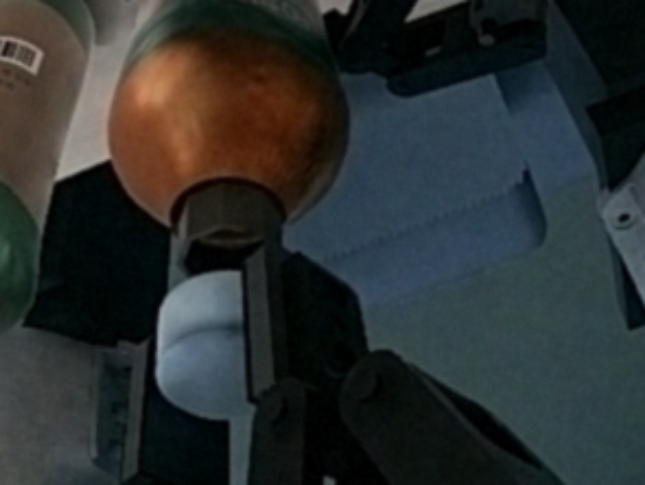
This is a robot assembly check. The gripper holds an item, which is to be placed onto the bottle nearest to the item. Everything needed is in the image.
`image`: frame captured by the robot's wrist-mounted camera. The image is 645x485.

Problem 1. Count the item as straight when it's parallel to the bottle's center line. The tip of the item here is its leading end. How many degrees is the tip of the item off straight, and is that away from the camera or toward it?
4°, away from the camera
